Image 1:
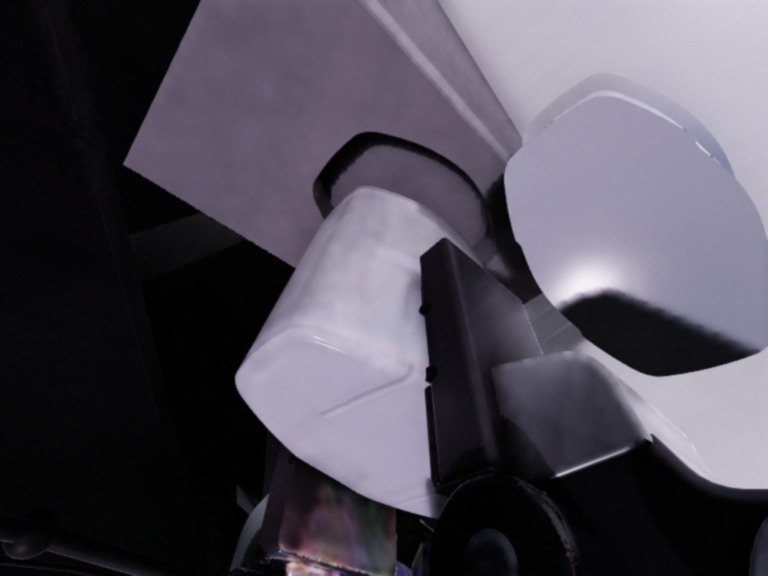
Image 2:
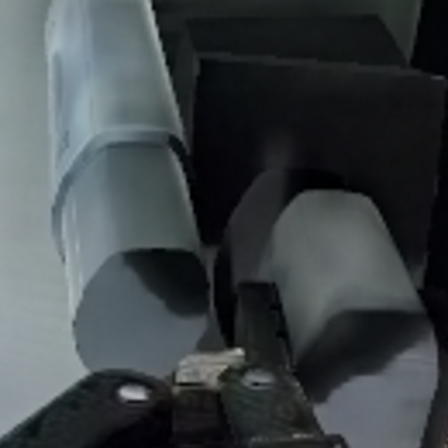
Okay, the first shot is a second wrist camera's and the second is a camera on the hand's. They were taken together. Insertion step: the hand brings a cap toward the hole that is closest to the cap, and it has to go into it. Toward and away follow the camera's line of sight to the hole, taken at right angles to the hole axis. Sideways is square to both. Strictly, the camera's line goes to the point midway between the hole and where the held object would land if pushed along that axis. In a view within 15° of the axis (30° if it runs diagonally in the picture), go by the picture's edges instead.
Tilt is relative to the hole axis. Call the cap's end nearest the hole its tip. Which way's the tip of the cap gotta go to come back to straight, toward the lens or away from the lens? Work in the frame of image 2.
Away

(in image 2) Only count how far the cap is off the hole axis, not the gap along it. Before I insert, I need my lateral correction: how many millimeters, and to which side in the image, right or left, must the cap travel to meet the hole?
4.7 mm, left

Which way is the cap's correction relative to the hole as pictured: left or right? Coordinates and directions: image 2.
Left
